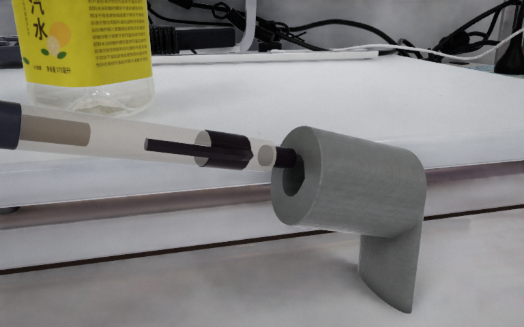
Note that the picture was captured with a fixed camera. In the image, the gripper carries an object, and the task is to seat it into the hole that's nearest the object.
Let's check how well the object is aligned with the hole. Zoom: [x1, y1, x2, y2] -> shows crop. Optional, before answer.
[200, 80, 370, 250]
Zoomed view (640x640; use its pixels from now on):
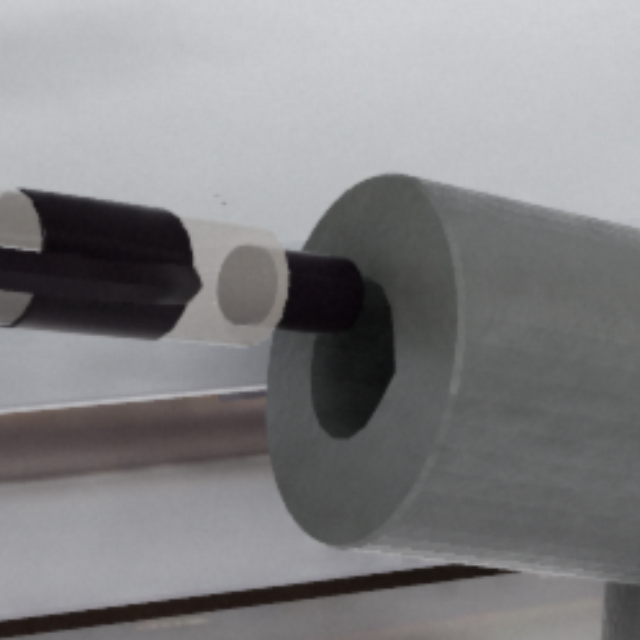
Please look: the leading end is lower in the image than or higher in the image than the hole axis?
higher
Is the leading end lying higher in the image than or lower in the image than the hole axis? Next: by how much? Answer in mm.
higher, 5.3 mm
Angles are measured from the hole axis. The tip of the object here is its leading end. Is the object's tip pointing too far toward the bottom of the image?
No
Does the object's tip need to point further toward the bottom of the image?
Yes
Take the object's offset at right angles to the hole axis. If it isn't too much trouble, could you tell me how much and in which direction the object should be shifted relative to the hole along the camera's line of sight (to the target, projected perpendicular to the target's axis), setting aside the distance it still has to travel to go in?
2.0 mm toward the camera
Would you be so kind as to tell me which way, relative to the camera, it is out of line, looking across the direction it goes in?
Away from the camera
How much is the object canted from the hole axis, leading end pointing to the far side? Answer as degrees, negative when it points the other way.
11
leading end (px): [340, 296]
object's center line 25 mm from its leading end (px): [103, 268]
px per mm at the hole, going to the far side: 5.4
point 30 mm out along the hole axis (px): [35, 303]
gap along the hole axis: 1.3 mm
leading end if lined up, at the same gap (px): [340, 356]
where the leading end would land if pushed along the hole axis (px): [352, 298]
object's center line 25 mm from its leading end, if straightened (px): [81, 247]
